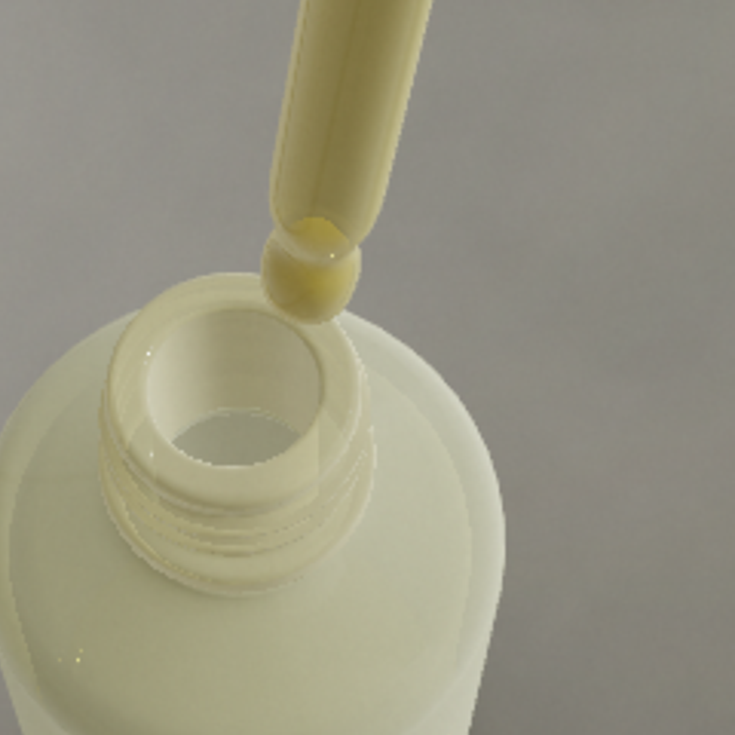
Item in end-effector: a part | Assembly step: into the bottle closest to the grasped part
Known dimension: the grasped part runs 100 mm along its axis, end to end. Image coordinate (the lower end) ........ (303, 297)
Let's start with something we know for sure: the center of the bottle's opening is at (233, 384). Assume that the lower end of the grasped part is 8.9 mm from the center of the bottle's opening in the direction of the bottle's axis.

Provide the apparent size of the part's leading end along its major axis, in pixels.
89 px
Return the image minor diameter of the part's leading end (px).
75 px
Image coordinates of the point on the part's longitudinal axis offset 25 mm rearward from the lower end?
(354, 53)
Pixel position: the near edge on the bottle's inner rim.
(234, 464)
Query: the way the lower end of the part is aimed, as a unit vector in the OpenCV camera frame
[-0.14, 0.46, 0.88]
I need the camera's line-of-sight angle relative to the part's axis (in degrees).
33 degrees
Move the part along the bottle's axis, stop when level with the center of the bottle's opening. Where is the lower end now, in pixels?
(302, 356)
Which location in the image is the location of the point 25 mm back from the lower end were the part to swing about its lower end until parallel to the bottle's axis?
(307, 95)
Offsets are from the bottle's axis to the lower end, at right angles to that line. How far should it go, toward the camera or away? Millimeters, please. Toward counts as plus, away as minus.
+2 mm
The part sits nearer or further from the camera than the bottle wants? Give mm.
Further, 2 mm.
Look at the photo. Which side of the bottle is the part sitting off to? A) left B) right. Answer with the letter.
B
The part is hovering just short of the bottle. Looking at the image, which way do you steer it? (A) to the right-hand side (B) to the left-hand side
B
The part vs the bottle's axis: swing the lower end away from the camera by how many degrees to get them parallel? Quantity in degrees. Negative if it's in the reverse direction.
6
